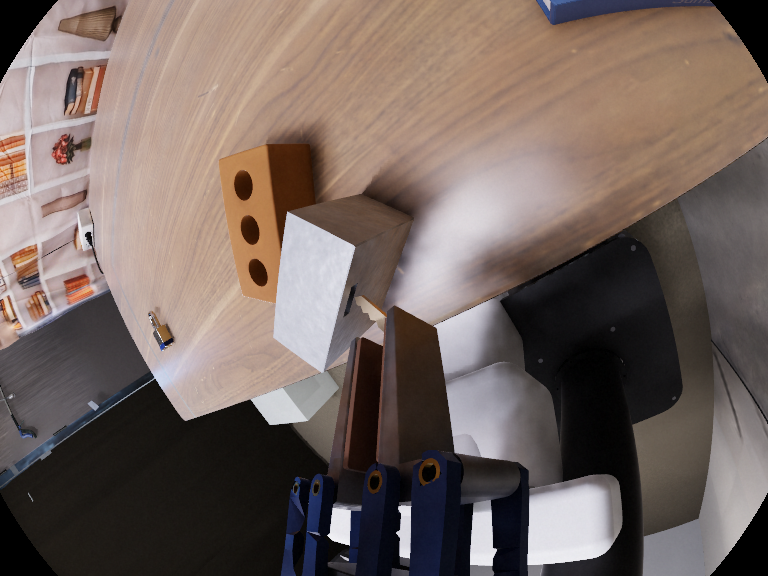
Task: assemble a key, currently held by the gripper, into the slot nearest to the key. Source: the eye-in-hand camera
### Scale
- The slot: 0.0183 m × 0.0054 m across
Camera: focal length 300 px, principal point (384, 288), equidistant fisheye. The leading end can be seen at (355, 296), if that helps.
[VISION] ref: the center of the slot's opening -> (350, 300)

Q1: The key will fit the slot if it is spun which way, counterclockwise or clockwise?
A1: counterclockwise
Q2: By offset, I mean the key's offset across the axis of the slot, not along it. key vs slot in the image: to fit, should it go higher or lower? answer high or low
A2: low
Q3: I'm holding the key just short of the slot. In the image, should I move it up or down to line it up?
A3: down
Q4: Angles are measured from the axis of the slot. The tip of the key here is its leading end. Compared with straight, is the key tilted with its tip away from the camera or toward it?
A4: It's tilted with its tip away from the camera.
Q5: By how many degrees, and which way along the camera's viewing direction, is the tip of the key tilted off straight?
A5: 7° away from the camera
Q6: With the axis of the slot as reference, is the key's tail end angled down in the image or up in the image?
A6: down
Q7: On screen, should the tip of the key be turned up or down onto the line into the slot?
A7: down
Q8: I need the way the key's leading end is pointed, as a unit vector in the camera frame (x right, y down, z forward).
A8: [-0.71, -0.59, 0.39]
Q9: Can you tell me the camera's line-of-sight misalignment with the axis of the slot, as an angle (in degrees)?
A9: 71 deg
